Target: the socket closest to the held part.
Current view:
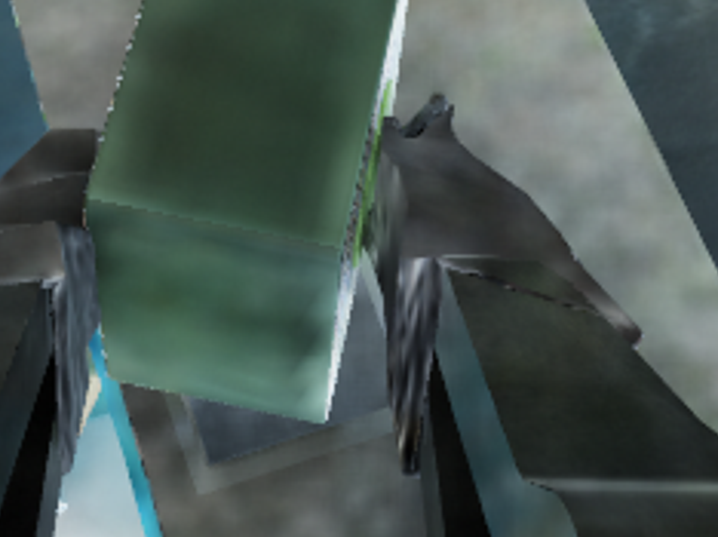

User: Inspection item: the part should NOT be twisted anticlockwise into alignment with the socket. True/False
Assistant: False

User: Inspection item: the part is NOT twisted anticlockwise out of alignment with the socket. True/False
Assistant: True

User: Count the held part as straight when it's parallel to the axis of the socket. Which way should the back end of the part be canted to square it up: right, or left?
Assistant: It should be canted left.

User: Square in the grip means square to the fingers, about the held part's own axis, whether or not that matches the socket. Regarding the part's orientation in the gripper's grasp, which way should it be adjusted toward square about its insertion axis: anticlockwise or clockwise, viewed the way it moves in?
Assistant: Anticlockwise
